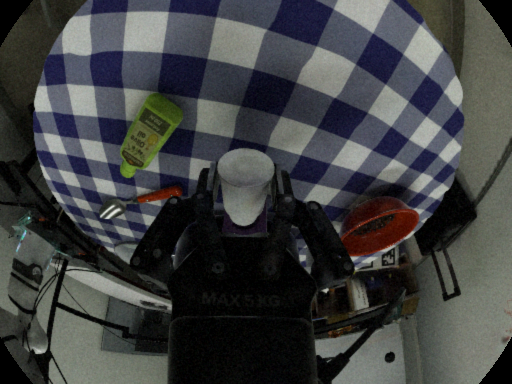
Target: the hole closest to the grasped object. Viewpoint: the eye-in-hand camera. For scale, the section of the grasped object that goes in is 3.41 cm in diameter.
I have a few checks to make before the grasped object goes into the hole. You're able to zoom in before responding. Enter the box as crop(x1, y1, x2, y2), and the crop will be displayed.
crop(160, 140, 320, 300)
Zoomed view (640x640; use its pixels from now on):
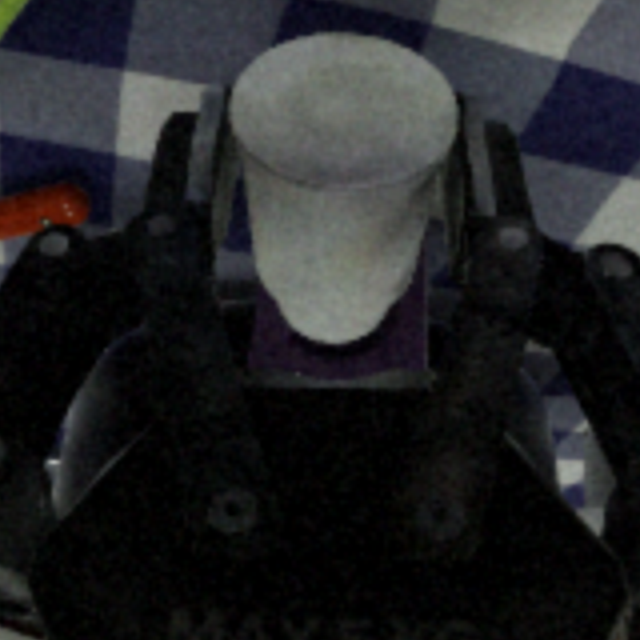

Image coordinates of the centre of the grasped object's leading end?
(332, 300)

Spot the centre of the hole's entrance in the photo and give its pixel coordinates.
(340, 308)

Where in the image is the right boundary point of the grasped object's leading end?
(384, 292)

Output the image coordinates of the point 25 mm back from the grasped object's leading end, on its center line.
(336, 242)

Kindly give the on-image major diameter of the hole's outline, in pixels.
118

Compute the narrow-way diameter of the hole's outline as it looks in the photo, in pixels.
98

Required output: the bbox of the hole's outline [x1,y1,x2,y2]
[282, 260, 399, 359]

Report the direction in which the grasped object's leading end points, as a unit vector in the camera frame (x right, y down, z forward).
[-0.08, 0.65, 0.76]

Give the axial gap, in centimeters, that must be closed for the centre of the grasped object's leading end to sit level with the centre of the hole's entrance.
3.65 cm

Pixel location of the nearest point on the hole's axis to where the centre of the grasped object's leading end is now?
(324, 237)

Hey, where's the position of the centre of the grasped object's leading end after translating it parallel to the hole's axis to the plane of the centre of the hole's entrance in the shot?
(348, 367)

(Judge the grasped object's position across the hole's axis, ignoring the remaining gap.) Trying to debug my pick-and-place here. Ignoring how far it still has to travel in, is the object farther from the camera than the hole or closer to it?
Closer

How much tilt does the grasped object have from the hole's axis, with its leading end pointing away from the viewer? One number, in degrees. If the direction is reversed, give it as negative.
+2

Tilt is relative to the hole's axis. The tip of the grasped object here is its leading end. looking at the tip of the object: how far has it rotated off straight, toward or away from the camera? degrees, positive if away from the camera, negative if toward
+2°

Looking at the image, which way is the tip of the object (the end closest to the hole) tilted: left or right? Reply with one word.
left
